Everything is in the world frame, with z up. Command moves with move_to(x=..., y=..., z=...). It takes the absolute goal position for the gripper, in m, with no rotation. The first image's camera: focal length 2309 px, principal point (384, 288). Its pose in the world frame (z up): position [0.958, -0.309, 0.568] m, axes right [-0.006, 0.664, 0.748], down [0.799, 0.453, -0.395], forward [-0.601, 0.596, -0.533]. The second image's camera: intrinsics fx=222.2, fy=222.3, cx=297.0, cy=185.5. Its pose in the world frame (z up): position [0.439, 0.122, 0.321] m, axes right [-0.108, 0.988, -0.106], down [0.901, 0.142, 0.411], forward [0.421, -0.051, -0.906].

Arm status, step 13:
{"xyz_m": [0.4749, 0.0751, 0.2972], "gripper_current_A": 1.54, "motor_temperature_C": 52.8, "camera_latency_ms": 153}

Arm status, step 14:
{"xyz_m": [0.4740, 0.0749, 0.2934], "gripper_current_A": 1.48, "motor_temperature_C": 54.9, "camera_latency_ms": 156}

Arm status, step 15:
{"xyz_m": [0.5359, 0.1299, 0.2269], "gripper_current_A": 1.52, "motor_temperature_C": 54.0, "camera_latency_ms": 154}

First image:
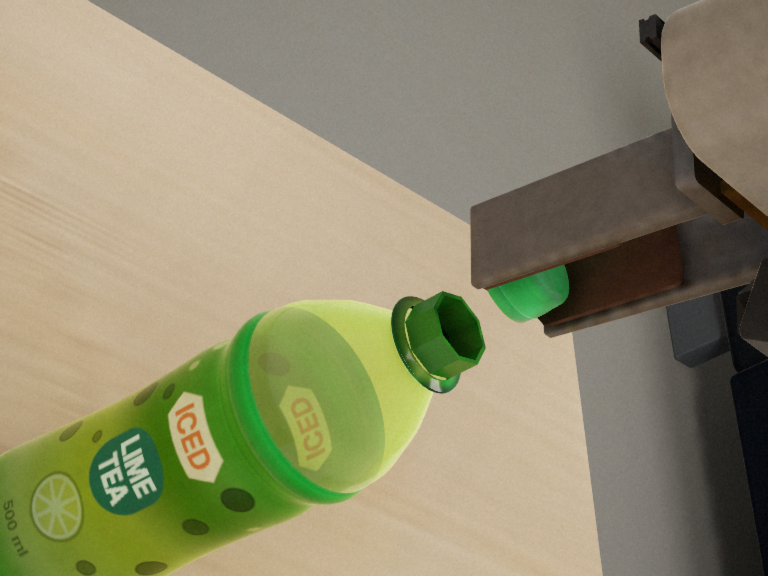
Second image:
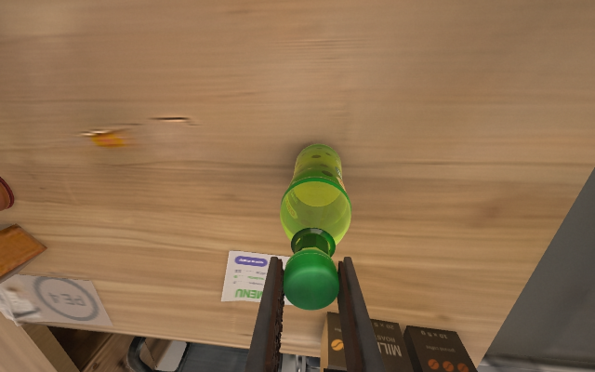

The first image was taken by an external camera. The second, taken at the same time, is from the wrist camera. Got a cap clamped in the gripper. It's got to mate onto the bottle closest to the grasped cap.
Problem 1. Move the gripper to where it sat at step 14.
move_to(x=0.4740, y=0.0749, z=0.2934)
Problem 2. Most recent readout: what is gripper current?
1.52 A
